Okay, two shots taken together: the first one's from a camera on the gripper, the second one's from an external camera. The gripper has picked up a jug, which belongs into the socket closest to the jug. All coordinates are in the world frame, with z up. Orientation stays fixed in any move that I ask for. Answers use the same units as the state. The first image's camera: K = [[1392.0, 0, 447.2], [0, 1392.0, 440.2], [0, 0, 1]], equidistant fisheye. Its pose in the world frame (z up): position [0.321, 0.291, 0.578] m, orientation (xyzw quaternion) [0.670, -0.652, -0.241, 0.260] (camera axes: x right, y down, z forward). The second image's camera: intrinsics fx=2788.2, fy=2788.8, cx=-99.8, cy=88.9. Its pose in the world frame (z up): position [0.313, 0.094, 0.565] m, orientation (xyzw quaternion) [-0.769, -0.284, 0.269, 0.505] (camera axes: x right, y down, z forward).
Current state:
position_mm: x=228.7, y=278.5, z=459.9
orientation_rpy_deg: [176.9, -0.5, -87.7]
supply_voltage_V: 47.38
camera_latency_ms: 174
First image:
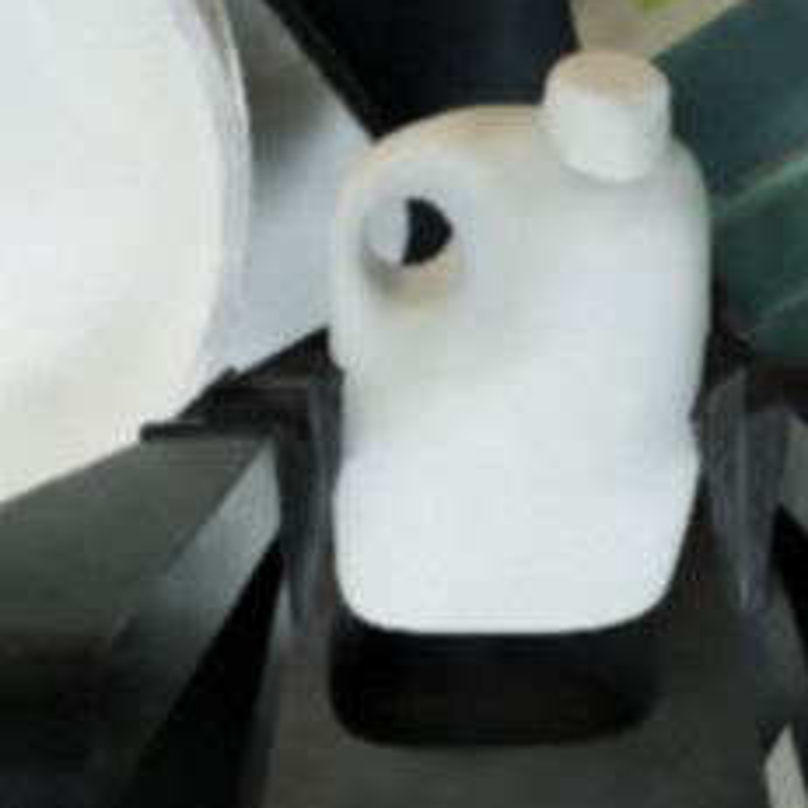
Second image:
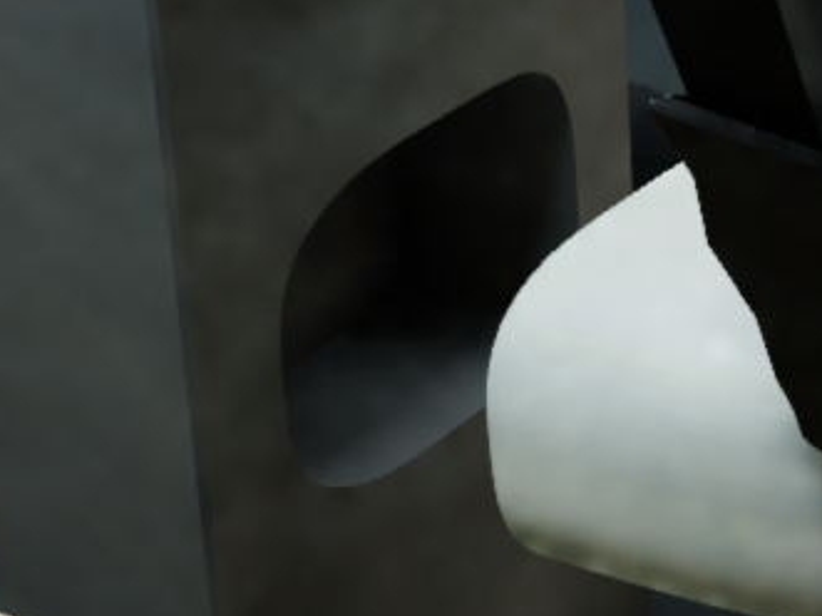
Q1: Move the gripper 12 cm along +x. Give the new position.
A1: x=348.7, y=278.5, z=459.9

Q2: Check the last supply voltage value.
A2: 47.38 V
